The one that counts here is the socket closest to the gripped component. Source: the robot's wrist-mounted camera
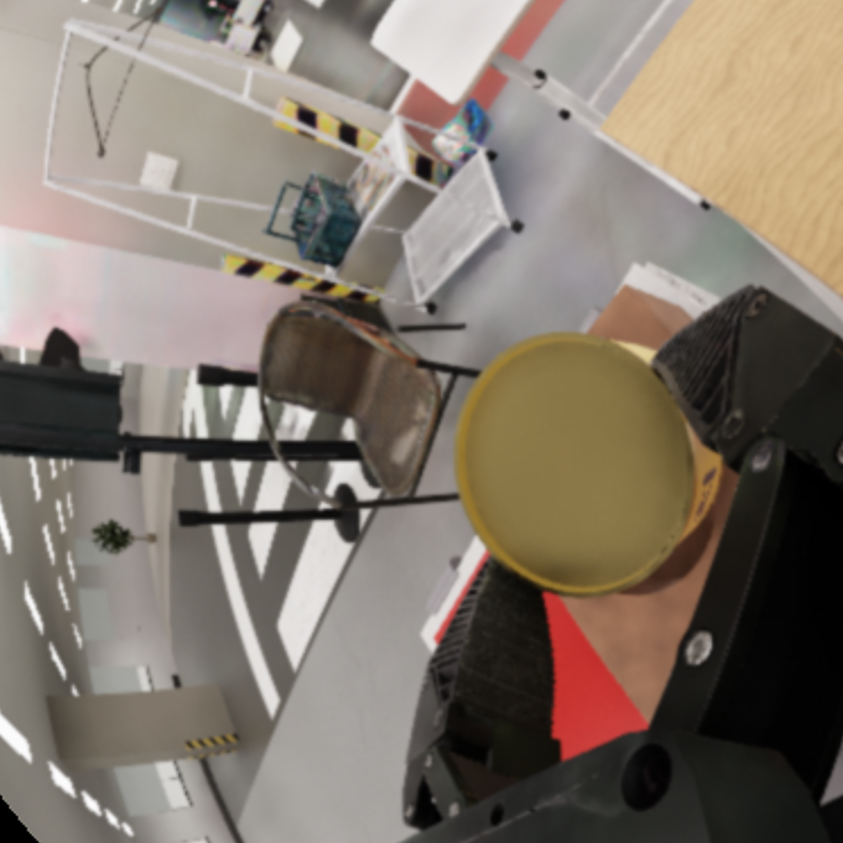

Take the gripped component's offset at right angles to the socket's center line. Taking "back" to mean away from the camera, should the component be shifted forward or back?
back
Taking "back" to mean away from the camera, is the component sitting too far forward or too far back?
too far forward
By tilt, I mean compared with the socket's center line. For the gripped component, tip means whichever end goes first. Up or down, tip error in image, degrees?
Up 6°
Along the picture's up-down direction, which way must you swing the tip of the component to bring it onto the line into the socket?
Downward
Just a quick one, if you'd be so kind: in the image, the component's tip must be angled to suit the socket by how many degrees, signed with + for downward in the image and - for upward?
+6°
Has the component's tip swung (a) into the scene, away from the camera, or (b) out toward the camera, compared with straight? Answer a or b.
a
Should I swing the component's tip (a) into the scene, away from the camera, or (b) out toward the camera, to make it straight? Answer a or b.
b
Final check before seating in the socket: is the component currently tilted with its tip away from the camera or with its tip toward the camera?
It is tilted with its tip 11° away from the camera.
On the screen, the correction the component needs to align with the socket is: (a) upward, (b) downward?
(b) downward
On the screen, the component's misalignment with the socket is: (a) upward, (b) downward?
(a) upward
